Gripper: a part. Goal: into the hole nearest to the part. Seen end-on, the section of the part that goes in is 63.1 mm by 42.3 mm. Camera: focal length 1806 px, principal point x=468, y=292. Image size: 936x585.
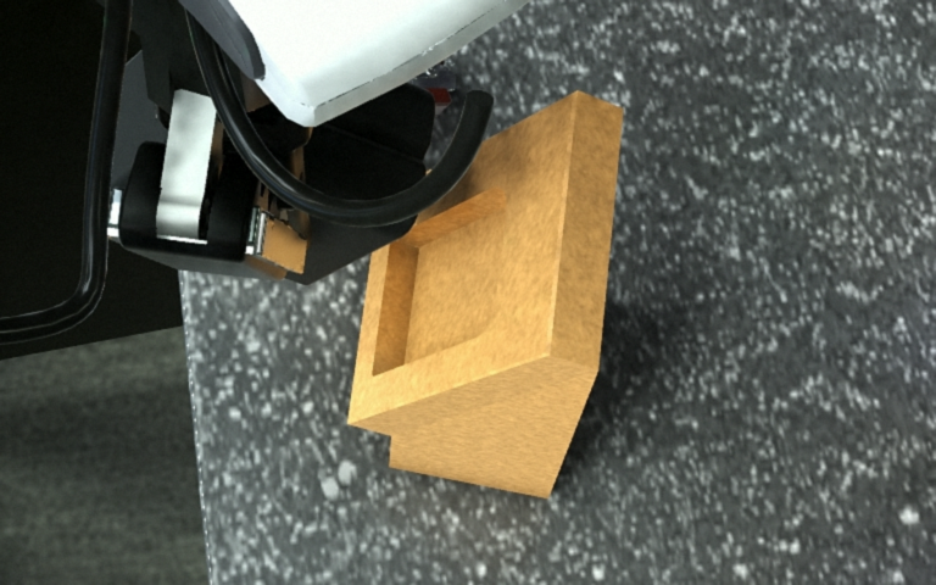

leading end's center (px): x=373, y=189
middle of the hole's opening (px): x=438, y=281
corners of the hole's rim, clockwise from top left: x=390, y=238, x=510, y=178, x=492, y=331, x=371, y=377
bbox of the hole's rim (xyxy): [371, 178, 510, 377]
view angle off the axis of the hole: 62.7°
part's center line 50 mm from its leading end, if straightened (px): x=206, y=132
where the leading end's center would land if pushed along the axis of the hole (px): x=461, y=220
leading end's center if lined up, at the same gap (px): x=349, y=253

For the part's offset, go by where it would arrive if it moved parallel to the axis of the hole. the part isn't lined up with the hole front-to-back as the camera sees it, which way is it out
forward, toward the camera

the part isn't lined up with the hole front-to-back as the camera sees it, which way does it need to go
back, away from the camera

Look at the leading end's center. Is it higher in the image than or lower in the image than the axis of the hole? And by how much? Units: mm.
higher, 18.4 mm

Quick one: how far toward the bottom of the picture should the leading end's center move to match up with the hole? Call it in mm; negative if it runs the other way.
18.4

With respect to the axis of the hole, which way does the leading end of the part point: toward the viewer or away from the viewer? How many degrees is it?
toward, 1.5°

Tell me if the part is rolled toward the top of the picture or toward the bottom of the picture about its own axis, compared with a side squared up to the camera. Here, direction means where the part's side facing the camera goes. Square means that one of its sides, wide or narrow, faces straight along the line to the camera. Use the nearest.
up
